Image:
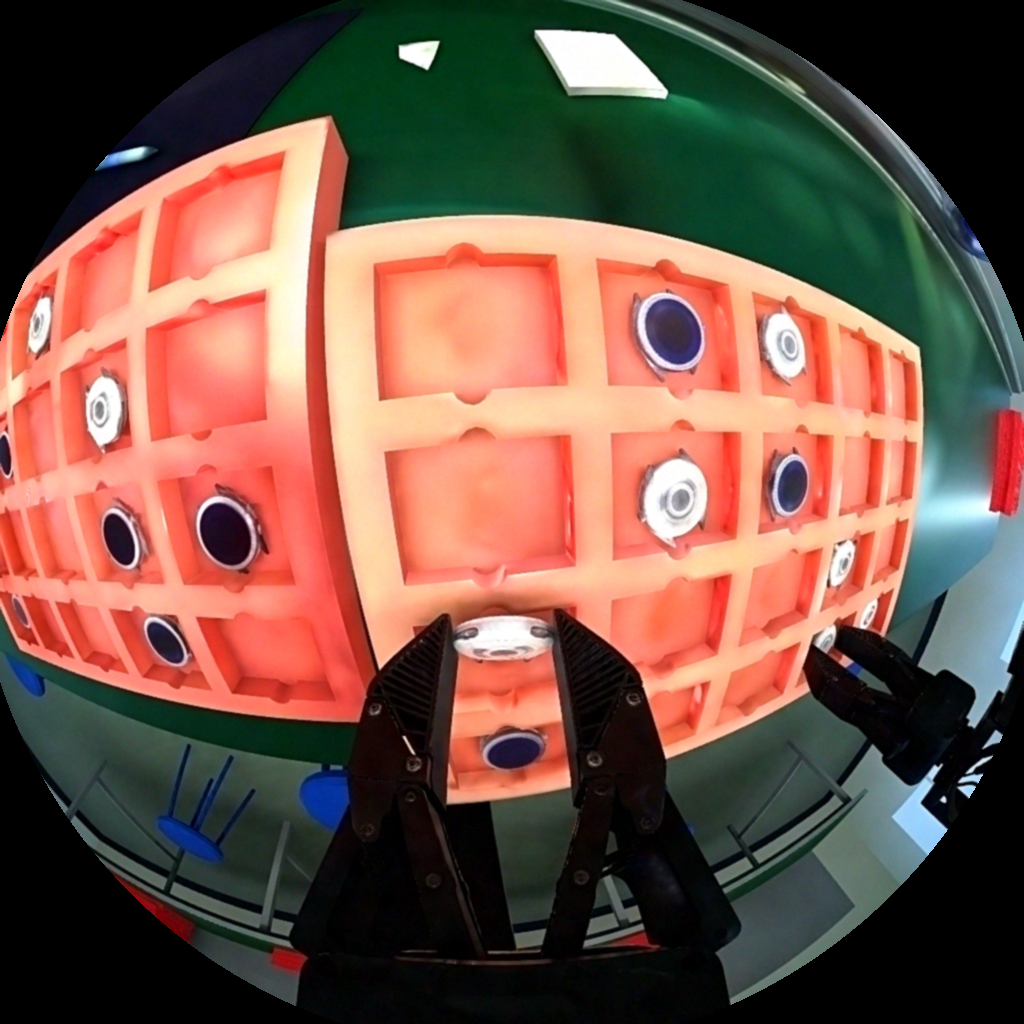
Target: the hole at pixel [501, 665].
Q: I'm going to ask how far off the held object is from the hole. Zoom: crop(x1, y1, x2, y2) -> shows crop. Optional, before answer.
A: crop(290, 410, 720, 840)
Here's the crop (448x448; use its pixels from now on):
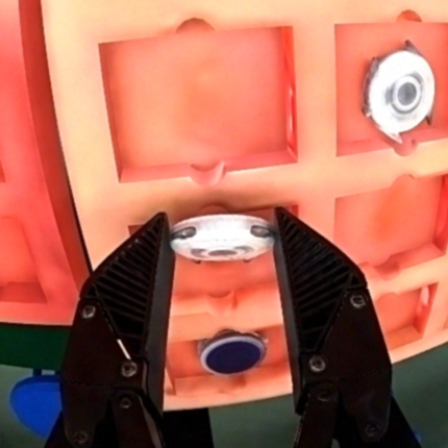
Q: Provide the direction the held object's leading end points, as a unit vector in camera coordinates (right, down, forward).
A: [-0.04, -0.80, 0.59]
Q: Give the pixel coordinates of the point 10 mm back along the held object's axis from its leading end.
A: (222, 252)
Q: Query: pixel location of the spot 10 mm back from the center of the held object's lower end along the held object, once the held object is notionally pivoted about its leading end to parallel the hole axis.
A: (225, 242)
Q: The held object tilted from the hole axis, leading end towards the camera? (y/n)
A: yes
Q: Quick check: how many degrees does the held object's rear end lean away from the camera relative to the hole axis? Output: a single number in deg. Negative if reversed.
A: 38
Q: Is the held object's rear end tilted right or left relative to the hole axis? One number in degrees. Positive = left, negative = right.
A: 11
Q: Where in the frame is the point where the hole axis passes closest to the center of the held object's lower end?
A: (225, 290)
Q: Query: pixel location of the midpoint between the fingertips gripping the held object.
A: (222, 231)
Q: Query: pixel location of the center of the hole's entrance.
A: (219, 266)
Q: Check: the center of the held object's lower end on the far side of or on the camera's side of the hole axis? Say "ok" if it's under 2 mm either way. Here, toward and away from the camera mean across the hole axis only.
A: camera's side
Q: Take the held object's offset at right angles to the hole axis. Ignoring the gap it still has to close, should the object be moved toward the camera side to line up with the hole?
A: No
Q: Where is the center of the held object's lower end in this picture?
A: (222, 229)
